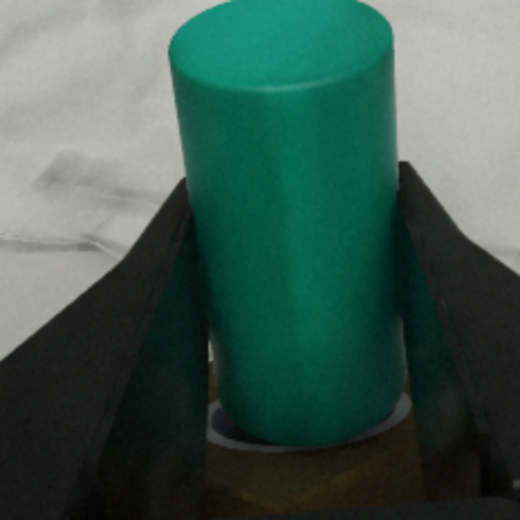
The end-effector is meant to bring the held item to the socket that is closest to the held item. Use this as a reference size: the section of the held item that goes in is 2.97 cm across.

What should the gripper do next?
Swing the held item's rear end 24° to the far side, pivoting on its leading end. Move the held item 0.002 m left and 0.008 m to the far side. Then push it straight in.
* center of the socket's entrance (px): (303, 410)
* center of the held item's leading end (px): (312, 379)
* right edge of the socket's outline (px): (396, 401)
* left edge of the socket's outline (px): (209, 420)
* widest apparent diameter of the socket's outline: 186 px
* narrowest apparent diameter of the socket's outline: 62 px
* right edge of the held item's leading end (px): (406, 369)
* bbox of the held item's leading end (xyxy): [217, 319, 406, 449]
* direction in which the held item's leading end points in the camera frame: [0.05, 0.87, 0.49]
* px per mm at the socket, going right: 6.1
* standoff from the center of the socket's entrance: 0.007 m
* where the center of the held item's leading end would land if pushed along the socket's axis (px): (316, 426)
